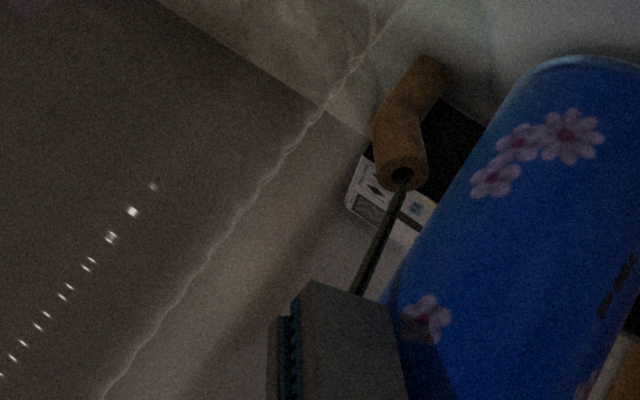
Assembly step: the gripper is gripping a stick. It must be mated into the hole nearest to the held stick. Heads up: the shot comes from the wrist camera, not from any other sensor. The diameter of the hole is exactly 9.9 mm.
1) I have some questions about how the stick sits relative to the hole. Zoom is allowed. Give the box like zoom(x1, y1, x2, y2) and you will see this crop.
zoom(350, 130, 460, 240)
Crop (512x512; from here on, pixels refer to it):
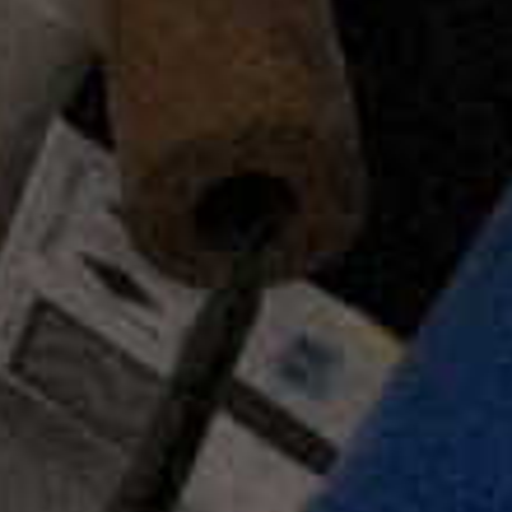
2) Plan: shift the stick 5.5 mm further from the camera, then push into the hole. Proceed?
Not yet. Swing the stick's rear end 14.6° to the right and 23.5° further from the camera, pivoting on its leading end. Then make that move, and guide it straight in.
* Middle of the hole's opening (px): (246, 211)
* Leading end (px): (268, 223)
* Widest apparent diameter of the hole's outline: 112 px
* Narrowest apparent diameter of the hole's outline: 77 px
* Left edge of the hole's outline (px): (190, 220)
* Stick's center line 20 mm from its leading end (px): (221, 328)
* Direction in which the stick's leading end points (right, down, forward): [0.32, -0.45, 0.84]
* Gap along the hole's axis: 7.3 mm
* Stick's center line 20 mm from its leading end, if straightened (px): (299, 401)
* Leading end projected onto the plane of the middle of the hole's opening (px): (258, 164)
